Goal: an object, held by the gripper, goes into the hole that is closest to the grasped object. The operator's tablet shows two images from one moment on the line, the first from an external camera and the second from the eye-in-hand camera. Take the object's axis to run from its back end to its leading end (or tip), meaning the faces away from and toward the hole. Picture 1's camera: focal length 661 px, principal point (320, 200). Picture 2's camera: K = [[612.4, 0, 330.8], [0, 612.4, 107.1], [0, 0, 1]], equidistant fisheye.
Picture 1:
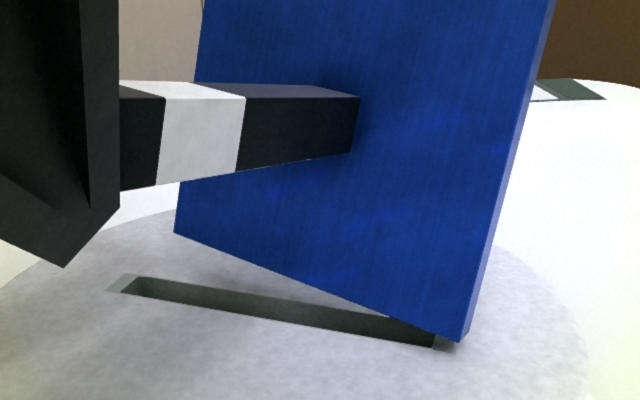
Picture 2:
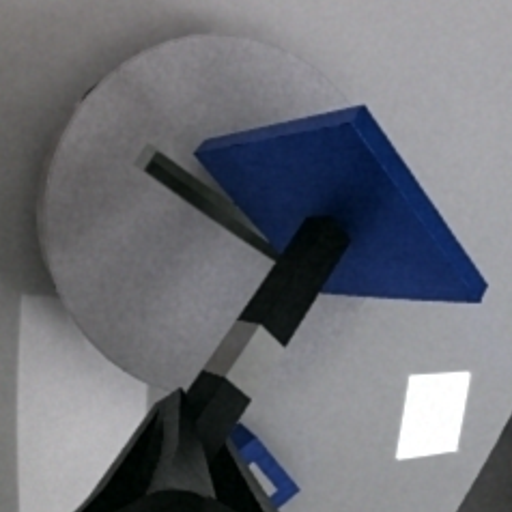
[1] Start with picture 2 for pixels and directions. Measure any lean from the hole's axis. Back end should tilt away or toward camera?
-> toward

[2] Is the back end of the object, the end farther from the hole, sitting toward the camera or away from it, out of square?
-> Away from it

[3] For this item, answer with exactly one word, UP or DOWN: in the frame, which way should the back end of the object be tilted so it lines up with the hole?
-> DOWN

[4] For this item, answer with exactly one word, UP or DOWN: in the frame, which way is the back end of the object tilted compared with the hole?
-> UP

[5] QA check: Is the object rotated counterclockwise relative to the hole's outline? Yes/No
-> No

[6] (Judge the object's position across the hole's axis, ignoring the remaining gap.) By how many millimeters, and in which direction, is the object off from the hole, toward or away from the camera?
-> 8.9 mm away from the camera

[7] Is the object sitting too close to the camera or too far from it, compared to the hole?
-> Too far

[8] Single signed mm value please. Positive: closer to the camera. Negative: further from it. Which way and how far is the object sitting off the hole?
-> -8.9
